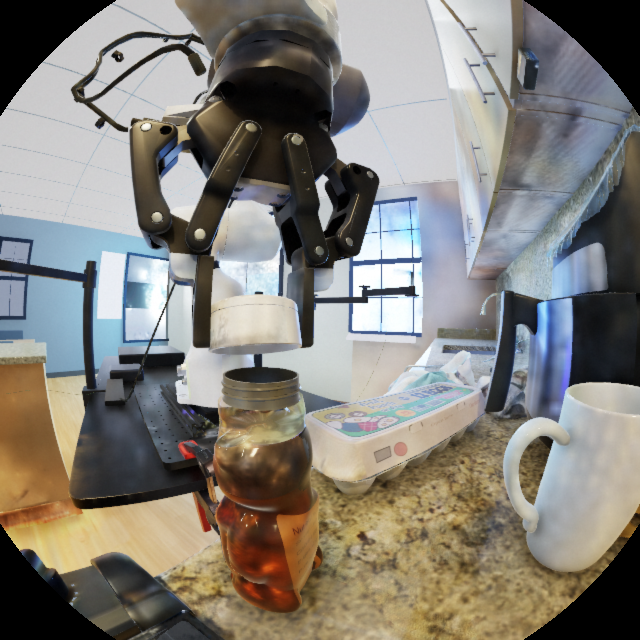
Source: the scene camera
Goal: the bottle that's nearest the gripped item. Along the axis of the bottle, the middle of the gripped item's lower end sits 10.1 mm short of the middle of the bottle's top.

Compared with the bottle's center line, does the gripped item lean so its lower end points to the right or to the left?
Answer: right
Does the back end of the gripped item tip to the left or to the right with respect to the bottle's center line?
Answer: left
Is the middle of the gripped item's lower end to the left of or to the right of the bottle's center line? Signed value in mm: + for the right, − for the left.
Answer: -2
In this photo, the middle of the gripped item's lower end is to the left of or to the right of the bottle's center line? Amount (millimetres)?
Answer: 2 mm left
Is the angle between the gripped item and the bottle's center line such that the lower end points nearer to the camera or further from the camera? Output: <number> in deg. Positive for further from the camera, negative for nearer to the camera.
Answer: -13
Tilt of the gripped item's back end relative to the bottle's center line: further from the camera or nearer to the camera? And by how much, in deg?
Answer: 13° further
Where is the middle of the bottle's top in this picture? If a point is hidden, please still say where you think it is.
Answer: (260, 374)
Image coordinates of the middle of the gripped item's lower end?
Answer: (255, 350)
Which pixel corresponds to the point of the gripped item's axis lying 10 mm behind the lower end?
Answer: (254, 327)
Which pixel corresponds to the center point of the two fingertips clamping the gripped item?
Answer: (251, 347)
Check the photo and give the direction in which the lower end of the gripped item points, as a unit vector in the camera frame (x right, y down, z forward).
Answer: [0.10, 0.97, -0.20]
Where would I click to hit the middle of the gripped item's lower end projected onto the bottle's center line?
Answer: (260, 350)
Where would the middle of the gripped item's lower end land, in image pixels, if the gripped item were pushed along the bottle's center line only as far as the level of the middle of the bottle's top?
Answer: (255, 372)
